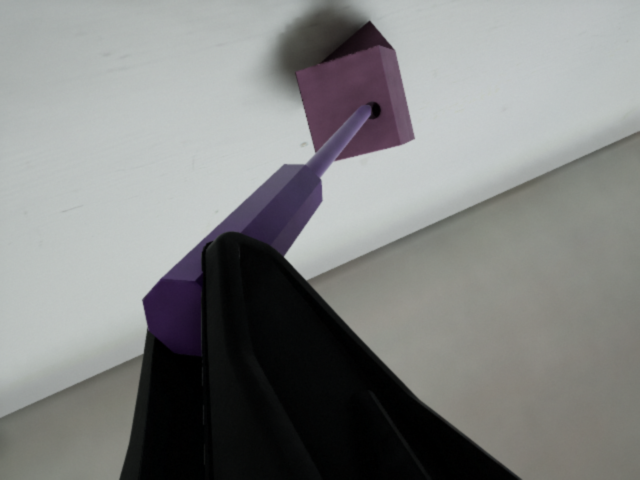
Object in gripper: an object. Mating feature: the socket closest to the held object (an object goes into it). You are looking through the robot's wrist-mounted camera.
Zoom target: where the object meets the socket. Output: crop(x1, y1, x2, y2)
crop(320, 70, 420, 170)
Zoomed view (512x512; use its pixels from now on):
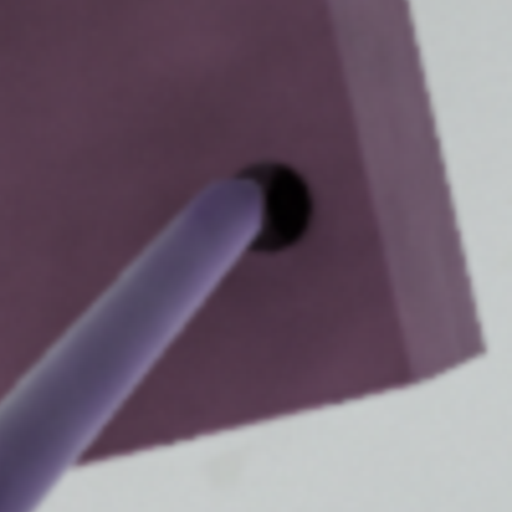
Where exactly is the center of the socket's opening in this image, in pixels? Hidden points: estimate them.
[266, 207]
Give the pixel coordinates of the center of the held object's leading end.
[250, 188]
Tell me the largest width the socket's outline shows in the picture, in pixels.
92 px
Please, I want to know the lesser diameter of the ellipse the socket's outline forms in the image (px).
87 px
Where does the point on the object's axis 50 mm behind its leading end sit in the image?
[145, 308]
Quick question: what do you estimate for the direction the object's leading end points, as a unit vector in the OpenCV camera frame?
[0.24, -0.40, 0.89]
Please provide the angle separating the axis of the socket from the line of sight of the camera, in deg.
14 deg
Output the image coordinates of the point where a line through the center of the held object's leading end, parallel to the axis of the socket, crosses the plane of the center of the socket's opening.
[259, 187]
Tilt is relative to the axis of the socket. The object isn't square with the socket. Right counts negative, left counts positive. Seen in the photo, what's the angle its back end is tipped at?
-5°
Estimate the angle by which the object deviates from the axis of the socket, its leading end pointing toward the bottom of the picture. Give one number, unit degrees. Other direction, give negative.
-9
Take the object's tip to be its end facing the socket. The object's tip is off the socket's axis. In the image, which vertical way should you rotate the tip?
Down
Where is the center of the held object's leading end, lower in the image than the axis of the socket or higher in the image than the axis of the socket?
Higher
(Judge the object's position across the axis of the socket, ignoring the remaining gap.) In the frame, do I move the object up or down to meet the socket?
down
